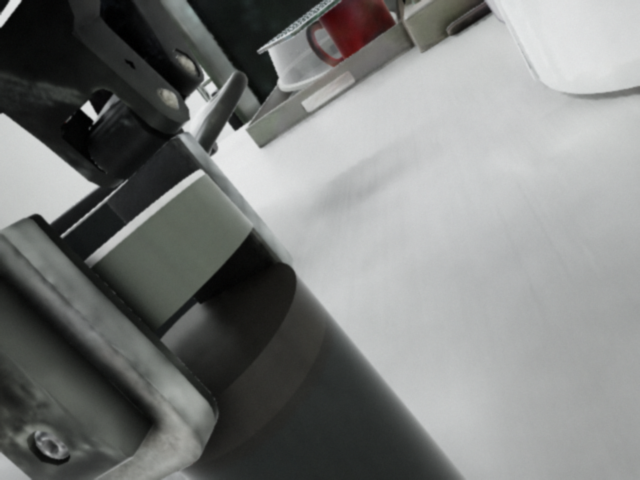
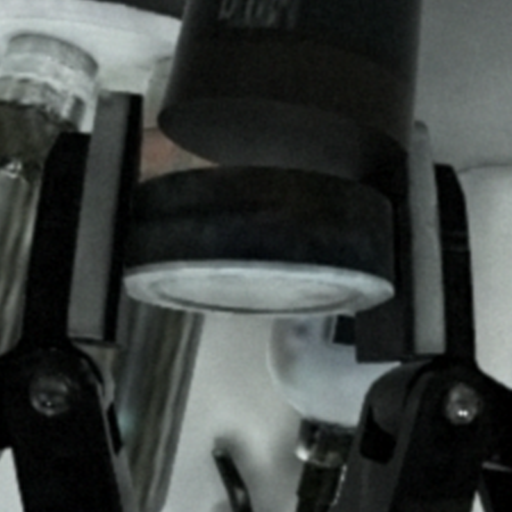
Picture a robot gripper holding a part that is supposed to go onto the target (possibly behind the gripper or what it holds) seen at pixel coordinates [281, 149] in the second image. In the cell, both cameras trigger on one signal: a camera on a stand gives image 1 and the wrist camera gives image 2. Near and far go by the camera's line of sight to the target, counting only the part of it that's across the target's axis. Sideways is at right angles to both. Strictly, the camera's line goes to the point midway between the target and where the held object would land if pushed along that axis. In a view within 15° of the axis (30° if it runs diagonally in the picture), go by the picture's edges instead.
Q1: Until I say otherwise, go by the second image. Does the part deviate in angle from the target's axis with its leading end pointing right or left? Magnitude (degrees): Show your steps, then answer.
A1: Leading end at (257, 214)
10 mm back along its center line: (255, 278)
If it were straight, that would be at (245, 278)
The difference has a component of 9.9 px right
At about 6.79 px/mm, that's 9.9 / 6.79 = 1.5 mm
Its tail end leans asin(1.5 / 10) = 9° that way, so its leading end points left
Final answer: 9° left
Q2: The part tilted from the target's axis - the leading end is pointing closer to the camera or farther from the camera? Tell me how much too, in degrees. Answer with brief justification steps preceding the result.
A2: If it were straight, the part would be seen about 79° from end-on
It's seen about 73° from end-on
Its tail end leans 79 - 73 = 6° closer to the camera, so its leading end points farther from the camera
Final answer: 6° farther
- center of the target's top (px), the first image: (208, 337)
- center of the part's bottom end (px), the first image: (166, 301)
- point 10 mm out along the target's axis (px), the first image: (171, 300)
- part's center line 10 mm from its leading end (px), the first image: (124, 260)
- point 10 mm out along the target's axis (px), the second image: (270, 210)
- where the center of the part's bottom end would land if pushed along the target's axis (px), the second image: (270, 147)
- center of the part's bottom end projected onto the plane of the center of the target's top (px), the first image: (207, 343)
